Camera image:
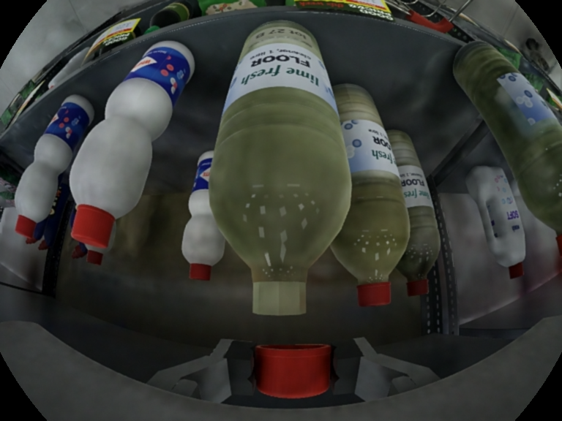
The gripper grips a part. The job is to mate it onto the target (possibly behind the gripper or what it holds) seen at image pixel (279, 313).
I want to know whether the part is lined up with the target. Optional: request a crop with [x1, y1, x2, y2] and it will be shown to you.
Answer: [240, 231, 430, 421]
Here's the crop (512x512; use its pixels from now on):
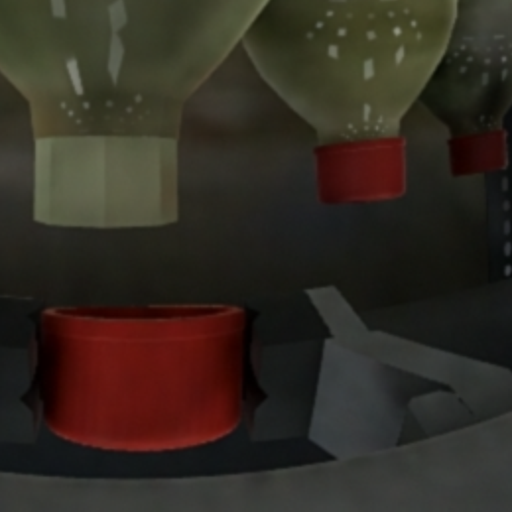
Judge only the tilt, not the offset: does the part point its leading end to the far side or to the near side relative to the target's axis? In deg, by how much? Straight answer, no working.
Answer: 8.6° to the far side
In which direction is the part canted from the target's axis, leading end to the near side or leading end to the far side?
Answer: Far side
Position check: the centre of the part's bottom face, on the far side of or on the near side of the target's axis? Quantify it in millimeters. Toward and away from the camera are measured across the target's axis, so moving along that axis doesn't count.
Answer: Can't tell exactly from this view: probably between 31.0 mm to the near side and 11.0 mm to the near side. I'd look again from closer, or from another side.
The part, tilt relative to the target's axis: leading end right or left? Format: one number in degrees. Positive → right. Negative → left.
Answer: 0.1
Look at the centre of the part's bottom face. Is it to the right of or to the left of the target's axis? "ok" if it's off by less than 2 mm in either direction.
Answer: Right
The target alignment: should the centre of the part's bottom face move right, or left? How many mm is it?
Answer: 6.2 mm left
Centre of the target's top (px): (105,222)
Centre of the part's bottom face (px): (143,312)
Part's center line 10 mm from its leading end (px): (142,373)
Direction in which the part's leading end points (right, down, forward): [0.01, -0.85, 0.53]
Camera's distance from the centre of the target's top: 10.8 cm
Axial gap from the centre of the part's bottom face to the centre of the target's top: 13.4 mm
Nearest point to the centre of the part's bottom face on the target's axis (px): (104,293)
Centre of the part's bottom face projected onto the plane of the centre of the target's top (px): (143,229)
